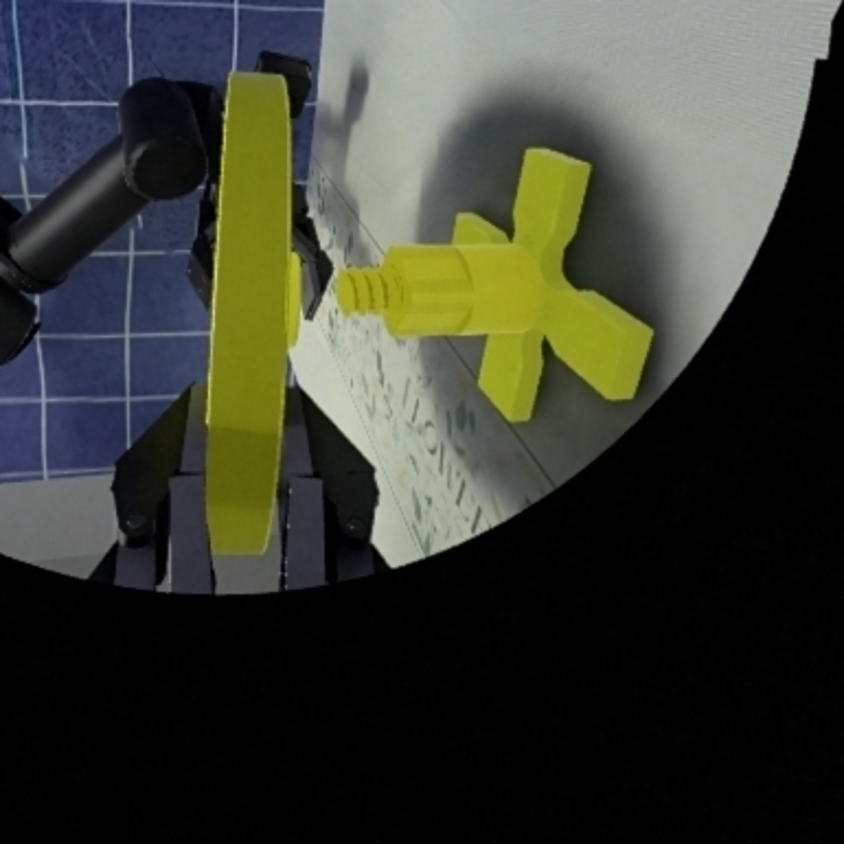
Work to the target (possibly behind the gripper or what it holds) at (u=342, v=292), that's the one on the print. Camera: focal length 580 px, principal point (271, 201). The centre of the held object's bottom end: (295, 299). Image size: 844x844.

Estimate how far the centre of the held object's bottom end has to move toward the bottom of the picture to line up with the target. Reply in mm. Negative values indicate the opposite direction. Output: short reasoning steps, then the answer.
Leading end at (295, 299), target at (342, 292)
Gap along the axis ≈ 20.3 mm
Pushed straight on, it lands at (339, 298)
Its miss has a component of 5.8 px toward the bottom of the picture
Scale that way ≈ 2.27 px/mm
Offset = 5.8 / 2.27 = 2.6 mm
=> -2.6

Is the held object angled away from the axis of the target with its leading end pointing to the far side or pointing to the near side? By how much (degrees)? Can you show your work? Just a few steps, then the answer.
If it were straight, the held object would be seen about 76° from end-on
It's seen about 83° from end-on
Its tail end leans 83 - 76 = 7° to the far side, so its leading end points to the near side
=> near side, 7 degrees

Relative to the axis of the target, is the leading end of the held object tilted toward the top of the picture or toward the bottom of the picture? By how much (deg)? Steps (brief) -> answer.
Leading end at (295, 299)
30 mm back along its center line: (227, 296)
If it were straight, that would be at (228, 301)
The difference has a component of 4.8 px toward the top of the picture
At about 2.32 px/mm, that's 4.8 / 2.32 = 2.1 mm
Its tail end leans asin(2.1 / 30) = 4° that way, so its leading end points toward the bottom of the picture
=> down, 4 degrees

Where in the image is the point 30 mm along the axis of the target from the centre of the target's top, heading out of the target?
(276, 294)

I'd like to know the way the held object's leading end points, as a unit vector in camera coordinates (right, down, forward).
[1.00, 0.05, 0.07]
